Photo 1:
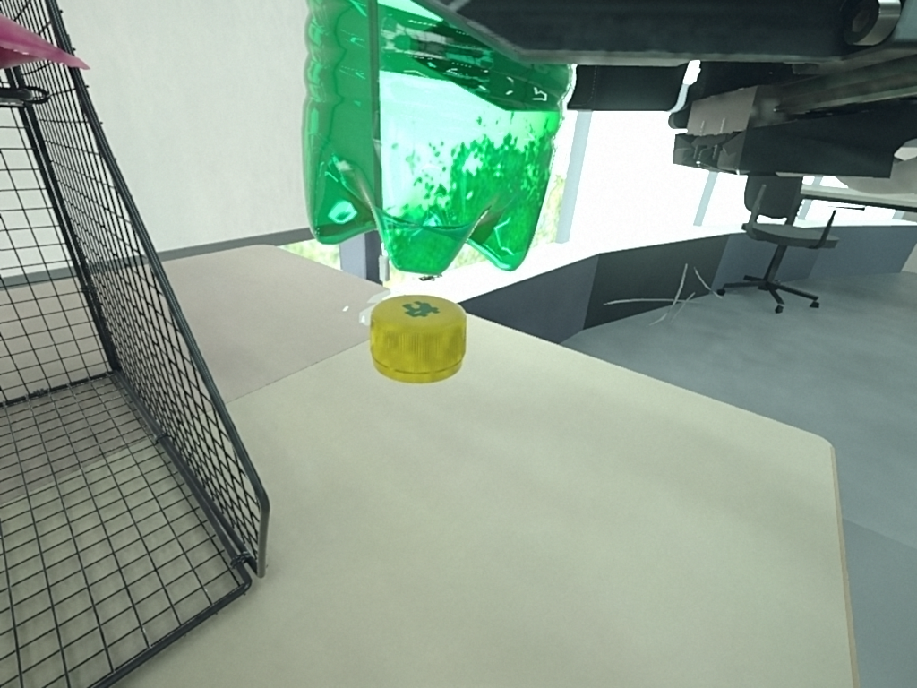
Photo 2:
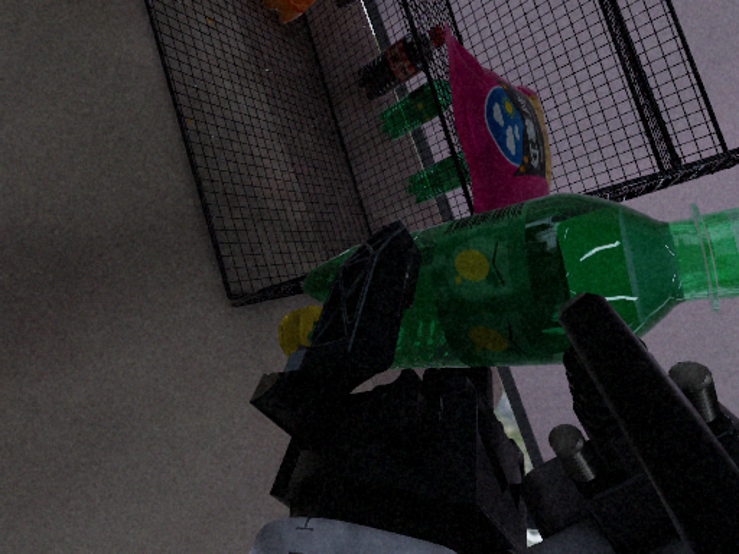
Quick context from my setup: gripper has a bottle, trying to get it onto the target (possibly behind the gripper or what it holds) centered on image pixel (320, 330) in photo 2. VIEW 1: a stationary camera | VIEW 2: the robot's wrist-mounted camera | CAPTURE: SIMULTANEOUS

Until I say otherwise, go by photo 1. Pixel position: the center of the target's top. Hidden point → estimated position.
[419, 309]
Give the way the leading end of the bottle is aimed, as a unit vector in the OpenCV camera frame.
[-0.16, 0.90, 0.40]
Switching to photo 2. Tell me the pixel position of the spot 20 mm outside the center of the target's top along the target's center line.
[347, 322]
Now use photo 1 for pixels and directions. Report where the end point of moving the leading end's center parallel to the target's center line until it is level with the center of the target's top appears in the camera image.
[418, 323]
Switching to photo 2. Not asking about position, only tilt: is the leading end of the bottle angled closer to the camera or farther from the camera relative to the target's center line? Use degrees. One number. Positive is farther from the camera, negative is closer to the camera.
2
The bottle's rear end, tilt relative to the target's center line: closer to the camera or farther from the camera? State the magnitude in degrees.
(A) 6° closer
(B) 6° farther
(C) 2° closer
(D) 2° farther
C
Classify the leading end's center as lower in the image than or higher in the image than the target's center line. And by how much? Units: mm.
higher, 6.9 mm
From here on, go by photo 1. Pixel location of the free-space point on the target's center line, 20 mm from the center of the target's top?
[420, 243]
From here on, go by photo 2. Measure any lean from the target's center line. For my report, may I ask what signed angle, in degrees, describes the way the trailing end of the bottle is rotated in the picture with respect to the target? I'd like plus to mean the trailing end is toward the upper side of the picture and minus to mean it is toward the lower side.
-7°
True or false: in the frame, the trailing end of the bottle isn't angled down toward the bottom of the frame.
False
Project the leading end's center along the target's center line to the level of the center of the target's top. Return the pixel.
[307, 320]
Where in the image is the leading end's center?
[336, 311]
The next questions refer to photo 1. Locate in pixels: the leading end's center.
[419, 249]
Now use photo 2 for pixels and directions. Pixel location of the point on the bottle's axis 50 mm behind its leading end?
[424, 298]
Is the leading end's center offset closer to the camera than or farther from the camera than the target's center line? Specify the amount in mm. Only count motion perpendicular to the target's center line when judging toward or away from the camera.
closer, 7.2 mm
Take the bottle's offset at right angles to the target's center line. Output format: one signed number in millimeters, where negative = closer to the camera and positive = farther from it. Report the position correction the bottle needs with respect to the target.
7.2
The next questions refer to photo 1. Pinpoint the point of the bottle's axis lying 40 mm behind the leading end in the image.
[442, 70]
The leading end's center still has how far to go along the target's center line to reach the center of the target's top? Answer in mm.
21.0 mm
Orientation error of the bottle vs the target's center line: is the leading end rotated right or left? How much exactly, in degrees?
left, 6°
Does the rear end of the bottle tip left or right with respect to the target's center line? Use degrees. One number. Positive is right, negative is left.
6
